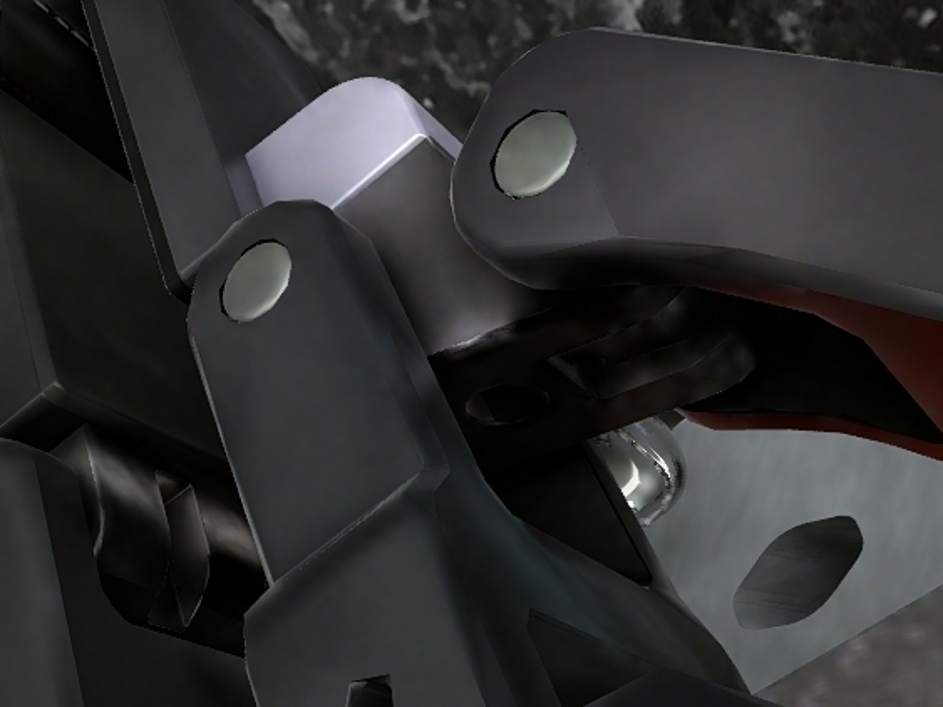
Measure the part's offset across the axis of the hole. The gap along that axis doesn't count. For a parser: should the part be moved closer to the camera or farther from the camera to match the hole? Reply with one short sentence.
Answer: It should be moved closer to the camera.

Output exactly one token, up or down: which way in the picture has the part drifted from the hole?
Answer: up

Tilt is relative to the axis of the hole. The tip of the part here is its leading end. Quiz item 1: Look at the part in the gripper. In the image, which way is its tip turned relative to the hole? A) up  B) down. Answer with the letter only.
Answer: B

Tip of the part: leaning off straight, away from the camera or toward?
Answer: Away

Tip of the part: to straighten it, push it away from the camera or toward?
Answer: Toward
